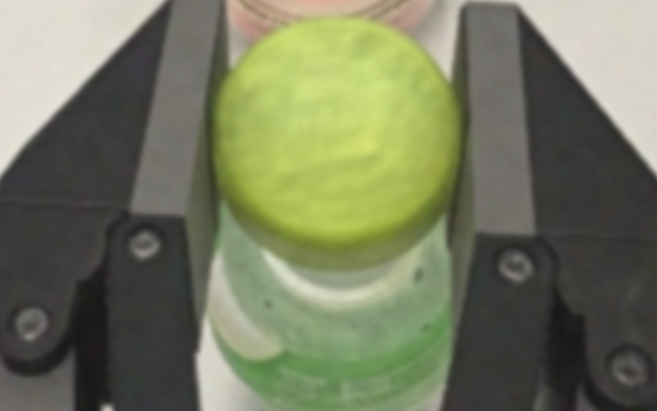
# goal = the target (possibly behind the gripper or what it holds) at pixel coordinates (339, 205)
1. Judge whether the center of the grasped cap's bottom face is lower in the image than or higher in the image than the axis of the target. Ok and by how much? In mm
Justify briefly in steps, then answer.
Leading end at [335, 155], target at [339, 205]
Gap along the axis ≈ 55.9 mm
Pushed straight on, it lands at [341, 240]
Its miss has a component of 34.8 px down in the image
Scale that way ≈ 5.75 px/mm
Offset = 34.8 / 5.75 = 6.1 mm
So: Lower, 6.1 mm
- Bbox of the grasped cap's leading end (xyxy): [215, 45, 459, 274]
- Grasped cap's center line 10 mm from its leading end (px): [334, 127]
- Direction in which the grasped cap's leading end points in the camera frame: [0.11, 0.39, 0.91]
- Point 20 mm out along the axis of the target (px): [337, 177]
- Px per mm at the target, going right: 5.9
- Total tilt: 5°
